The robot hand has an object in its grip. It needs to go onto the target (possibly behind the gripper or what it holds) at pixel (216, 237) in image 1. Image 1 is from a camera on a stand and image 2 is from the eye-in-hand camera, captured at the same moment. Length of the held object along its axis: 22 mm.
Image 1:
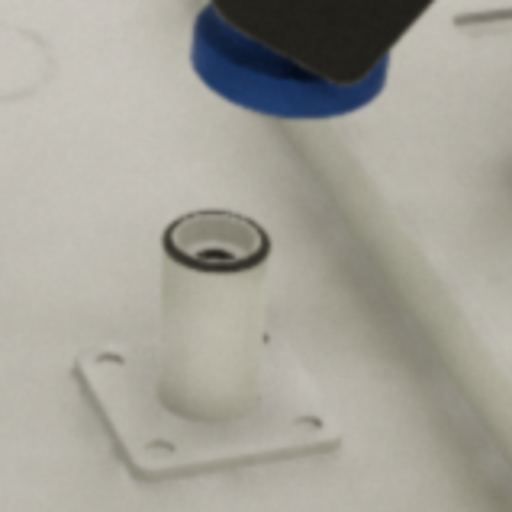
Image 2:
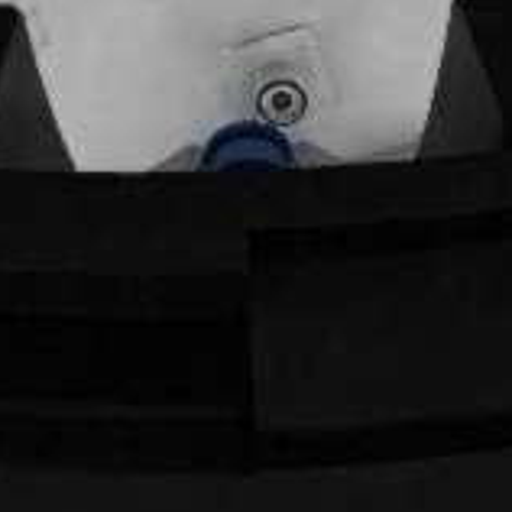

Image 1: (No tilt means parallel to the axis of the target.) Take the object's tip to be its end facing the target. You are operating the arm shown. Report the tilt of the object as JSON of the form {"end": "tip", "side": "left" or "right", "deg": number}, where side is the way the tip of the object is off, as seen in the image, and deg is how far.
{"end": "tip", "side": "left", "deg": 3}
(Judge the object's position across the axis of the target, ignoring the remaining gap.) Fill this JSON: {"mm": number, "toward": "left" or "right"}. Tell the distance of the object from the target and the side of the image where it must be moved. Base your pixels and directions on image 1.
{"mm": 5, "toward": "left"}
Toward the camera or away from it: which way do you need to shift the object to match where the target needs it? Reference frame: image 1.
Away
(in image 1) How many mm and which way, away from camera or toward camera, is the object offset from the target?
5 mm toward the camera.
